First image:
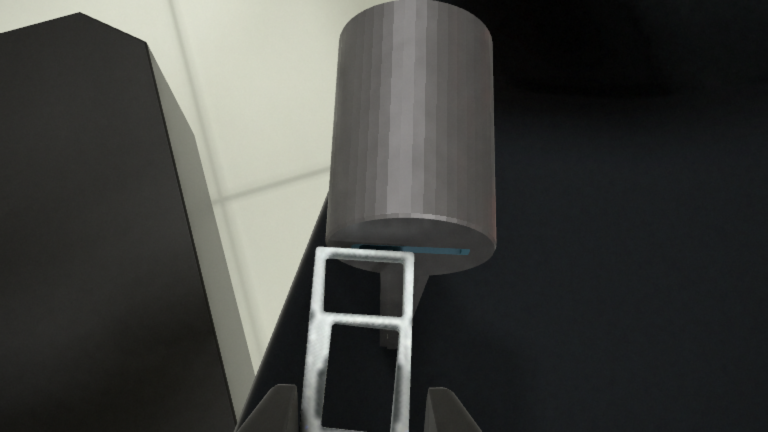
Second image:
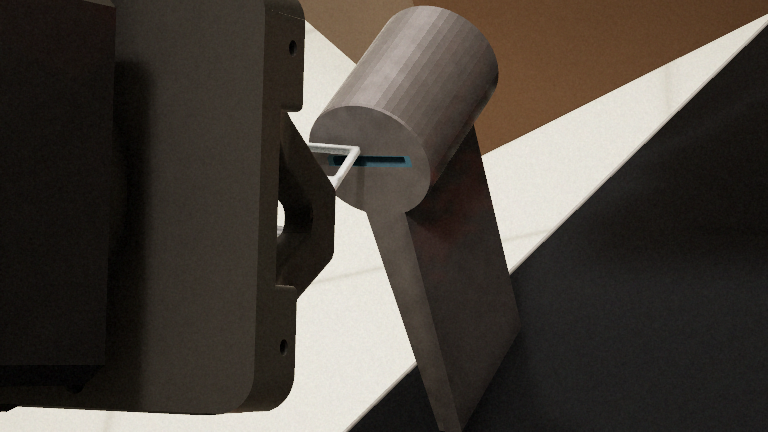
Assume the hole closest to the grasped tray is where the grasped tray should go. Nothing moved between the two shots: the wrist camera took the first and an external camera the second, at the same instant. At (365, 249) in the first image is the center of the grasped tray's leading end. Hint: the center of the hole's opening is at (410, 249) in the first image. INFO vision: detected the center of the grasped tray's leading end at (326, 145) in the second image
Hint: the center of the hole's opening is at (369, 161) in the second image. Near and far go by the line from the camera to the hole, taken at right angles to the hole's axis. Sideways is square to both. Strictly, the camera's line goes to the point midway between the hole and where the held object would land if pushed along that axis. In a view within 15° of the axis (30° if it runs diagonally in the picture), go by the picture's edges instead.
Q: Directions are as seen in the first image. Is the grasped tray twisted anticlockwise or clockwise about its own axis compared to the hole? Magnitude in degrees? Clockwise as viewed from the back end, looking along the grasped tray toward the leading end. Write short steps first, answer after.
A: Across its leading end, its midline runs from (315, 245) to (413, 252)
Matched to the hole, that would run from (315, 247) to (414, 251)
So it's rolled about 5° clockwise
So: Clockwise, 5°
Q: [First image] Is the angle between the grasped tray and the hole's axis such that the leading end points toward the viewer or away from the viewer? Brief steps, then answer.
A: If it were straight, the grasped tray would be seen about 70° from end-on
It's seen about 72° from end-on
Its back end leans 72 - 70 = 2° away from the viewer, so its leading end points toward the viewer
So: Toward
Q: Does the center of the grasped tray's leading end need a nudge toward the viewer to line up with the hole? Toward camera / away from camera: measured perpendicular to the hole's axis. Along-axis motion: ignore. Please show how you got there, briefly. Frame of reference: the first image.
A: The first image: leading end at (365, 249), hole at (410, 249)
The second image: leading end at (326, 145), hole at (369, 161)
Let g be the gap along the axis, d the offset away from the first image's camera, and s the offset to the right in the first image
s ≈ -6.9 mm
In the first image it looks 0.2 mm out along the axis: 0.94 g + 0.34 d + 0.01 s = 0.2
In the second image it looks -8.5 mm across the axis (right is positive): 0.7 d + 0.72 s = -8.5
Solving: g = 2.1 mm, d = -5.0 mm
So: No
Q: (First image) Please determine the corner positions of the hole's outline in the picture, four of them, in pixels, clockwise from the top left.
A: (359, 244), (462, 249), (460, 254), (359, 249)
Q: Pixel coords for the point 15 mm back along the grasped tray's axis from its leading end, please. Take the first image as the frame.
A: (360, 349)
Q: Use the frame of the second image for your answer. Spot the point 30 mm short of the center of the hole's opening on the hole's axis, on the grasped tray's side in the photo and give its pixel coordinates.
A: (307, 249)
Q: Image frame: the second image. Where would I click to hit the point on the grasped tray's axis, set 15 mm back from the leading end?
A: (296, 190)
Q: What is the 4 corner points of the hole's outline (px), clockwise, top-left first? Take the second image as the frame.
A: (331, 155), (403, 156), (406, 166), (334, 165)
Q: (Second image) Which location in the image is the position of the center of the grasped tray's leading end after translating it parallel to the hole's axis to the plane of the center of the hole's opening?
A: (331, 139)
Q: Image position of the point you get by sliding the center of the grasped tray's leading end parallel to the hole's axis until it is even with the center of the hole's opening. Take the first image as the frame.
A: (365, 236)
